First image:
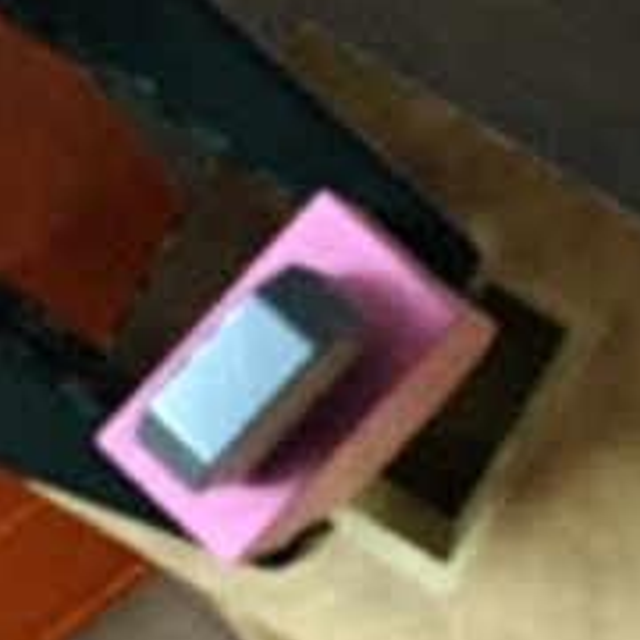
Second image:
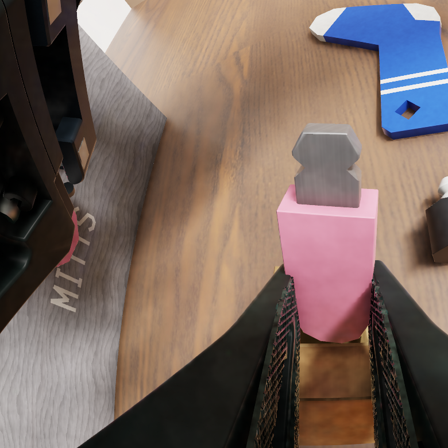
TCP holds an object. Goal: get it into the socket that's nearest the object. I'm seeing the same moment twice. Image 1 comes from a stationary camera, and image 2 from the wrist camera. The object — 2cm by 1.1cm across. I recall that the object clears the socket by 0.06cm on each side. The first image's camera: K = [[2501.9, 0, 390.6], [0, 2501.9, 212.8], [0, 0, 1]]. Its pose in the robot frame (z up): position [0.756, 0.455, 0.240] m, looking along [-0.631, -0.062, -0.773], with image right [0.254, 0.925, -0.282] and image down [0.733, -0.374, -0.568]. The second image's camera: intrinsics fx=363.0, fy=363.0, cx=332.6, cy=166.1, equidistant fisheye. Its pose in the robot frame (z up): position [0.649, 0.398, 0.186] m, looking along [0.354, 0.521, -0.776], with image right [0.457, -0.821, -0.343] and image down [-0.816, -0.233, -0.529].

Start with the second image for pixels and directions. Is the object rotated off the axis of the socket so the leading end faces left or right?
right
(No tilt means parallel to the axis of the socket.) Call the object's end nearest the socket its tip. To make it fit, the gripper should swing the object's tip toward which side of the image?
Left
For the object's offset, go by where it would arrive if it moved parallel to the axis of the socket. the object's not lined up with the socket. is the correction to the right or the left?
to the left
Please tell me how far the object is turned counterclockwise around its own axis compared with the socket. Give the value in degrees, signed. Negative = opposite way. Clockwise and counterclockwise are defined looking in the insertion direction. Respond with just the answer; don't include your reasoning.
-12
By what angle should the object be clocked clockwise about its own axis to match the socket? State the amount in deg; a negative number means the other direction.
-12
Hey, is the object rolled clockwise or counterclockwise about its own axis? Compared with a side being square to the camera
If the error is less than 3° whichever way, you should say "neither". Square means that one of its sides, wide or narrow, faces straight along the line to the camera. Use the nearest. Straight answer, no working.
clockwise
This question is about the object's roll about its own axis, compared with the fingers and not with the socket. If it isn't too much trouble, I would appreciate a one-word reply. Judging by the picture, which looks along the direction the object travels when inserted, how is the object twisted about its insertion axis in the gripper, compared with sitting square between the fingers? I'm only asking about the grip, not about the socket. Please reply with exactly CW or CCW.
CW
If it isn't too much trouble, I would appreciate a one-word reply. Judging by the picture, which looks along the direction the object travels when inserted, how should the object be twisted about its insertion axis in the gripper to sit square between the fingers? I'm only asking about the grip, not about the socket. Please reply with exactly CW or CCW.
CCW
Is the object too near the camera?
Yes
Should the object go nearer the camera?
No
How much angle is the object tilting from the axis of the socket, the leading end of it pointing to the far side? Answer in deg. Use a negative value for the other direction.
6
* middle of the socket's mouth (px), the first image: (449, 413)
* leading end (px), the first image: (363, 379)
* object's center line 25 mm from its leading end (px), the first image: (318, 379)
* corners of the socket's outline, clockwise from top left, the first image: (451, 258), (584, 337), (447, 567), (314, 488)
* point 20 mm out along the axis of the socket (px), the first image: (440, 444)
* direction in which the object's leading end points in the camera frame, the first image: [0.10, 0.07, 0.99]
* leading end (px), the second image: (334, 327)
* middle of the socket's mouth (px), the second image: (331, 329)
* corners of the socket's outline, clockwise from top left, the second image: (298, 315), (363, 314), (367, 342), (297, 343)
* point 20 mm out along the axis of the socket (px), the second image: (333, 280)
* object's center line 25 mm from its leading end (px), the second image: (331, 263)
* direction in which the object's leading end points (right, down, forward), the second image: [0.03, 0.89, 0.46]
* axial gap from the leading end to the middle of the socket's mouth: 8.5 mm
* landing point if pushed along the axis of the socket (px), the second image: (333, 346)
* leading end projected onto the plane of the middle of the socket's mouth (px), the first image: (370, 369)
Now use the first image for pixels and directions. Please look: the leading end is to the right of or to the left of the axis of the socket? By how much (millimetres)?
6.2 mm left
